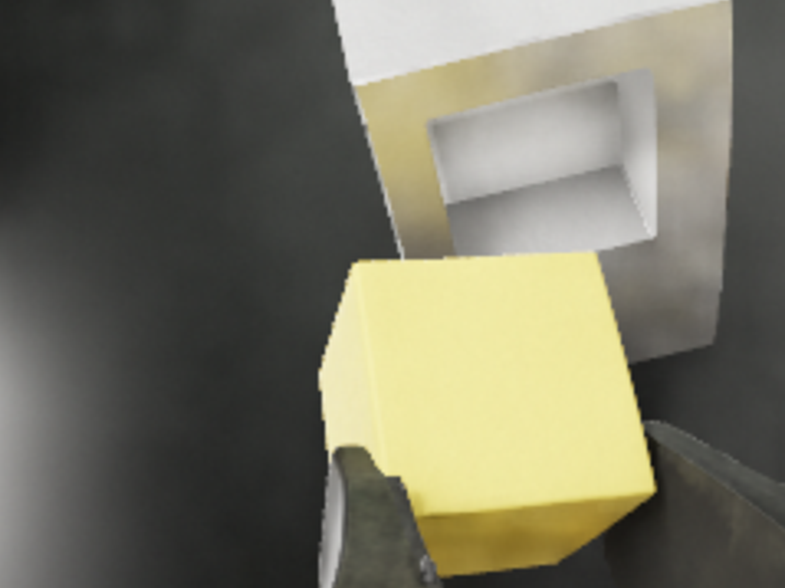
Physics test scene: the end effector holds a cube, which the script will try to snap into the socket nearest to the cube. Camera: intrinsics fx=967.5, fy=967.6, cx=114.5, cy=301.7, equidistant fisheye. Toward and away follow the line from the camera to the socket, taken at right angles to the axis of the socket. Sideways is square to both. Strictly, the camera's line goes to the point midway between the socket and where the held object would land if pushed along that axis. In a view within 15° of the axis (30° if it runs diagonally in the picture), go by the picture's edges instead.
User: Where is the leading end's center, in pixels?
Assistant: (449, 314)
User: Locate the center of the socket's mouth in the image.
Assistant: (552, 181)
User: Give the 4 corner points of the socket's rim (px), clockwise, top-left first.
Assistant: (424, 119), (653, 65), (657, 236), (460, 282)
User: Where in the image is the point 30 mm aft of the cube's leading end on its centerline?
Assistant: (485, 515)
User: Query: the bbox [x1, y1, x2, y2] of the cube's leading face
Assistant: [316, 247, 599, 371]
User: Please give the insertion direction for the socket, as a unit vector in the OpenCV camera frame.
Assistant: [0.08, -0.73, 0.68]
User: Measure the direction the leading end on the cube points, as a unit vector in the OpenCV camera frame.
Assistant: [-0.03, -0.88, 0.48]
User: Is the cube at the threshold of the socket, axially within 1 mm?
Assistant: No
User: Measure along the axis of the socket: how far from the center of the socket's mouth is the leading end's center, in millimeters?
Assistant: 26 mm
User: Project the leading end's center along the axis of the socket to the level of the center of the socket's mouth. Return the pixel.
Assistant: (423, 198)
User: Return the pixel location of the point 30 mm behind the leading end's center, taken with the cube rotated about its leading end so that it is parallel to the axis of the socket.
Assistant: (482, 492)
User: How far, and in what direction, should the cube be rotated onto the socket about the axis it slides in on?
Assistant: 20 degrees counterclockwise
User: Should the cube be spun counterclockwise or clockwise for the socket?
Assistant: Counterclockwise
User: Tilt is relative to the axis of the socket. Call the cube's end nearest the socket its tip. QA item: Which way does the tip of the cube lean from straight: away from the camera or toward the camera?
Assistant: The tip leans 15° toward the camera.
